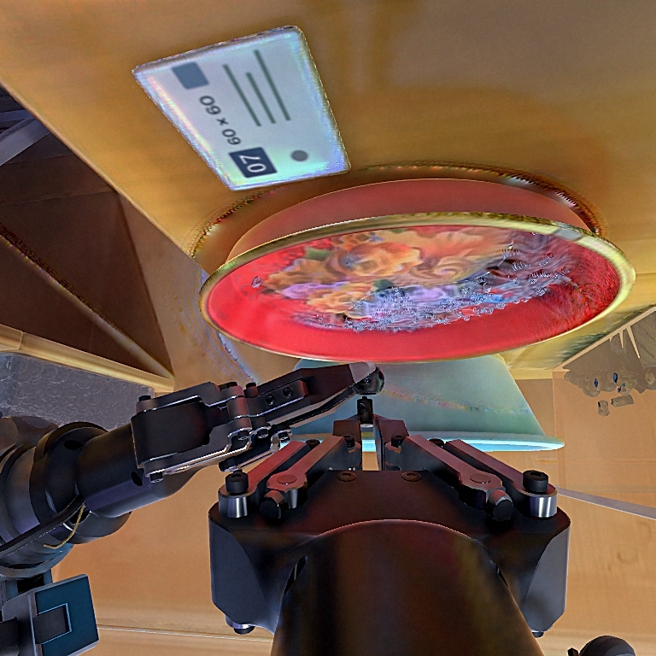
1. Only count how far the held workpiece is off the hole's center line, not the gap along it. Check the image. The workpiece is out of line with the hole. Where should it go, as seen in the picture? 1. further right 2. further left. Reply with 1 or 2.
1
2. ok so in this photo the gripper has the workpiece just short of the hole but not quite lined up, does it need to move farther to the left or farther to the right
farther to the right
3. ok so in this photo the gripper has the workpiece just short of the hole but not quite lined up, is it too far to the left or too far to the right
too far to the left
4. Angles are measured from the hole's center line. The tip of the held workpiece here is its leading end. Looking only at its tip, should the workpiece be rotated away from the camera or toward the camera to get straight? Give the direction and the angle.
Toward the camera, 7°
